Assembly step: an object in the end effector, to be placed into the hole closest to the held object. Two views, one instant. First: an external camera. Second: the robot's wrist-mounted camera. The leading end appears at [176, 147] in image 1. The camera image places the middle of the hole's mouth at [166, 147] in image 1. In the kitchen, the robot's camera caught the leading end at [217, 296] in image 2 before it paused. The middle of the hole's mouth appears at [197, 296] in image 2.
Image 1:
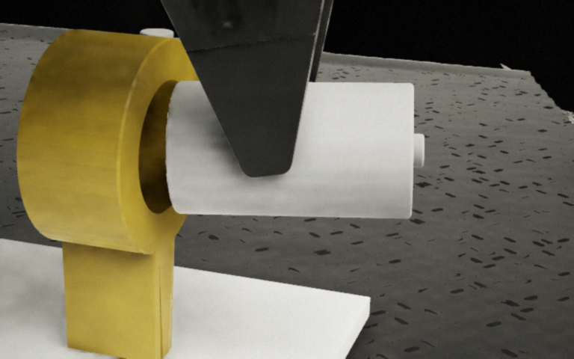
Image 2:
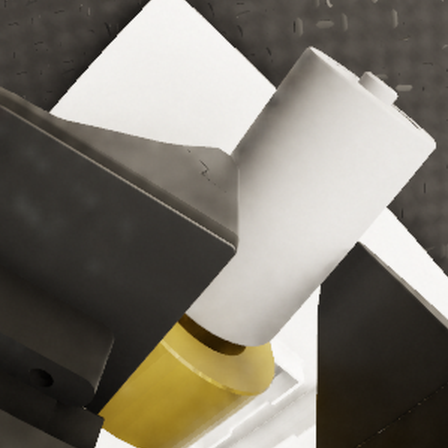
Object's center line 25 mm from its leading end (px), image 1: [276, 149]
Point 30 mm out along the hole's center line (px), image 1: [279, 161]
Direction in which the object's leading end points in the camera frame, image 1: [-1.00, -0.02, 0.10]
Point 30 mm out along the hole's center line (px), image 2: [290, 213]
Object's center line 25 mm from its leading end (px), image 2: [279, 215]
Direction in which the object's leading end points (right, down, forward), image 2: [-0.55, 0.72, 0.42]
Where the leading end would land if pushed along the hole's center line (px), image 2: [205, 306]
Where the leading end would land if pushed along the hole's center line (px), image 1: [162, 145]
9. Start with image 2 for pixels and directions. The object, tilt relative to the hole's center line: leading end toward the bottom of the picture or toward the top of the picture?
Down
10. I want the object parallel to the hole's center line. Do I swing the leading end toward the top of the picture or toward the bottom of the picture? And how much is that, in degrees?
10° up
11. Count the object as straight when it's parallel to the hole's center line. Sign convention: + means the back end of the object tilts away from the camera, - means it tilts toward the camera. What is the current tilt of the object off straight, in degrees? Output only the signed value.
-7
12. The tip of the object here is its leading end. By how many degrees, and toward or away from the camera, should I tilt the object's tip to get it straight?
7 degrees, toward the camera.
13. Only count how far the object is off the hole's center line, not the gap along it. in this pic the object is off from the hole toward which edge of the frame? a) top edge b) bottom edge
b
